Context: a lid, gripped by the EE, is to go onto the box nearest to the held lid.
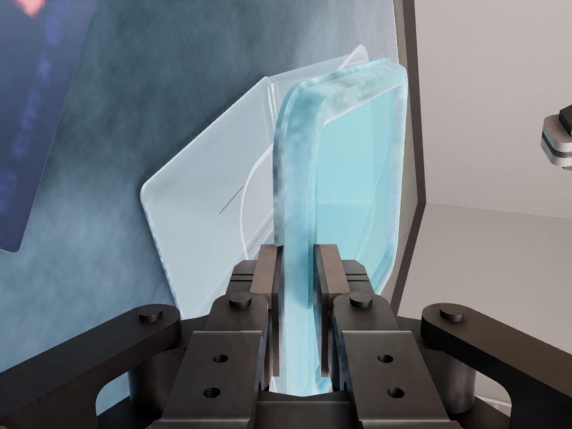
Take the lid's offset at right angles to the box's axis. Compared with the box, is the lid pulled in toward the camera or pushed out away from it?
Pulled in
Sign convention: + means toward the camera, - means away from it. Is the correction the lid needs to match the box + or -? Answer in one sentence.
The correction is -.
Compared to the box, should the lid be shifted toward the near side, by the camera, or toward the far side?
Toward the far side, 9.4 mm.
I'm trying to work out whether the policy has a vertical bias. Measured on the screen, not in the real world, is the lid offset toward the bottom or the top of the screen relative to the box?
Top
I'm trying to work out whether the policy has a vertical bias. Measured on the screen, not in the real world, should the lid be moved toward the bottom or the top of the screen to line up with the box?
Bottom
